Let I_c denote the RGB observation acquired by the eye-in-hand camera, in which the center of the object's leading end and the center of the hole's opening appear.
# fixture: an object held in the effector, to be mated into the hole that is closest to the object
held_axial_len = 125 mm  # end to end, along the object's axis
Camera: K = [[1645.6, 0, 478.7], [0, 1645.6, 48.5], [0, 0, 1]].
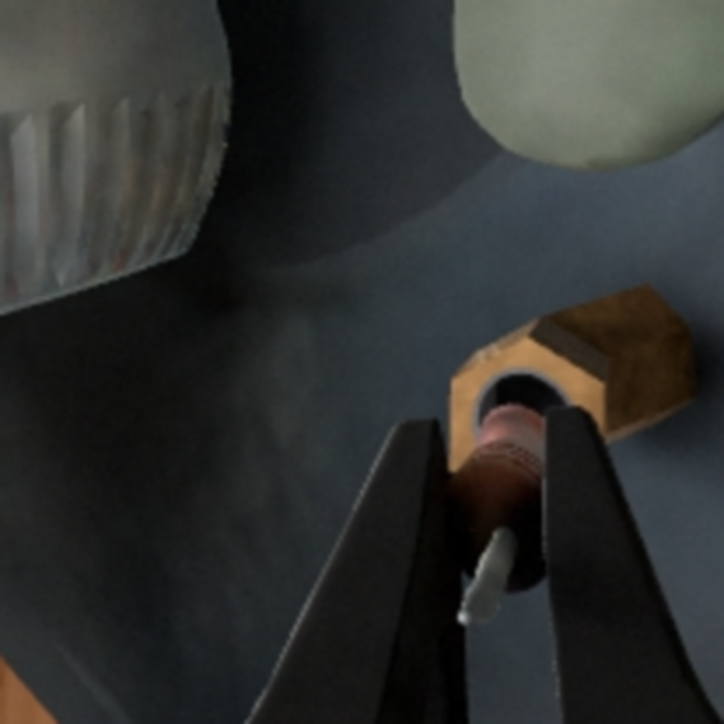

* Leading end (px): (518, 449)
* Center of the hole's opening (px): (527, 426)
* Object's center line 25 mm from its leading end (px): (516, 463)
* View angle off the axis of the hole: 8.2°
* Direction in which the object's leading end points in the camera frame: [0.04, 0.18, 0.98]
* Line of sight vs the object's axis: 3.6°

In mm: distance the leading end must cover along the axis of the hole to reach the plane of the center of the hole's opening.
Unclear when looking along the axis: roughly 1 to 26 mm. A look from the side would settle it.
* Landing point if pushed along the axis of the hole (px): (527, 428)
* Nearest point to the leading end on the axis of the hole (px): (518, 447)

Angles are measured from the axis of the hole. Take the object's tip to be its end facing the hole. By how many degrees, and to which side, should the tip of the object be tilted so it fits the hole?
2.7° to the right

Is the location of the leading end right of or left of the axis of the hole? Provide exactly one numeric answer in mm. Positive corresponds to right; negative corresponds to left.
0

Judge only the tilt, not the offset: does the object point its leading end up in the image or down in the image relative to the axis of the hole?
Down

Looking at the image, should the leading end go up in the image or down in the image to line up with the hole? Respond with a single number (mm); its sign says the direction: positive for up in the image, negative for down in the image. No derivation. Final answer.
0
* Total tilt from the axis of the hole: 5.5°
